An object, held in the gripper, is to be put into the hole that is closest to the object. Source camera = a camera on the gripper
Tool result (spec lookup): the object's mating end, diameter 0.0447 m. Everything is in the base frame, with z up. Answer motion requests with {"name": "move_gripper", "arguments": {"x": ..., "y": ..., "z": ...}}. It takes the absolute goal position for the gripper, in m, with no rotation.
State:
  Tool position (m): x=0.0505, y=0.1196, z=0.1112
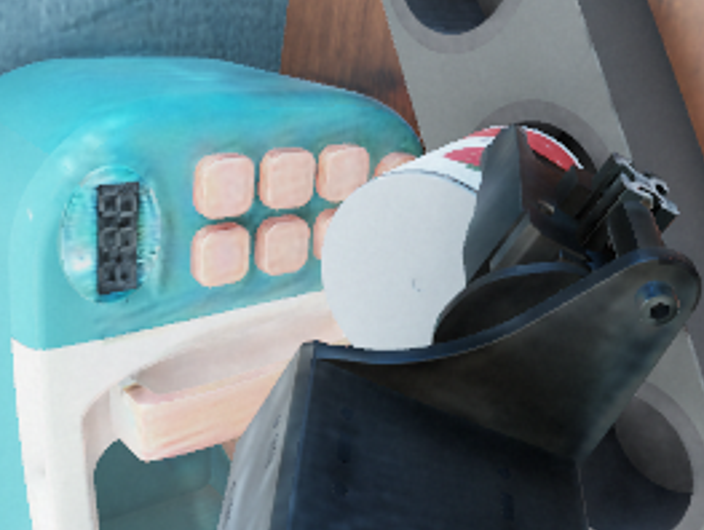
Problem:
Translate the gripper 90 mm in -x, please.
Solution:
{"name": "move_gripper", "arguments": {"x": -0.0395, "y": 0.1196, "z": 0.1112}}
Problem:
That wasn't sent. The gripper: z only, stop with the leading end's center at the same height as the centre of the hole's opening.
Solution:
{"name": "move_gripper", "arguments": {"x": 0.0505, "y": 0.1196, "z": 0.1002}}
